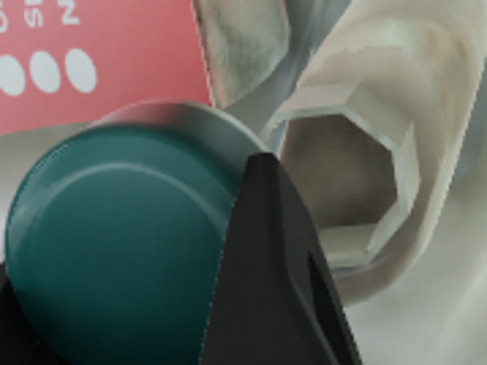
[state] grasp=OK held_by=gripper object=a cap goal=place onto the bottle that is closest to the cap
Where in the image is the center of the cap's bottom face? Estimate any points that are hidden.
x=174, y=219

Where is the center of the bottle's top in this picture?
x=321, y=190

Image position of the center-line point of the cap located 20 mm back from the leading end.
x=133, y=259

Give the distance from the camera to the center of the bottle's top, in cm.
19.7 cm

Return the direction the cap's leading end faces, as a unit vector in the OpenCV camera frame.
[0.19, -0.31, 0.93]

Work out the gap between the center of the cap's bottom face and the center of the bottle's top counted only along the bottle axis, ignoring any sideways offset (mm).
30 mm

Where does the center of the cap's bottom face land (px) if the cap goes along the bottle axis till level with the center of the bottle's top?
x=227, y=164

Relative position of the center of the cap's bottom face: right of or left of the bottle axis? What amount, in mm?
left, 16 mm

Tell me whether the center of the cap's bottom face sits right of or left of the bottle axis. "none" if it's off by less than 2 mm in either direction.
left

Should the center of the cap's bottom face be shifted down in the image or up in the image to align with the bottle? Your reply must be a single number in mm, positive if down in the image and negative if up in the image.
3

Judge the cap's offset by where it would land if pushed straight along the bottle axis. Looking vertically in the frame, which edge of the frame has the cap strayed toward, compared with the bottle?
The top edge

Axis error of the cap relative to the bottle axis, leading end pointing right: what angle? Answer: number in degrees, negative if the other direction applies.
-2

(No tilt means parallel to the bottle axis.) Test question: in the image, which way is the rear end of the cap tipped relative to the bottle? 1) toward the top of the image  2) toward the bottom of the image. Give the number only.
1

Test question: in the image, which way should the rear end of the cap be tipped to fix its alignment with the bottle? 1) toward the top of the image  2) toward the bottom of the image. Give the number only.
2
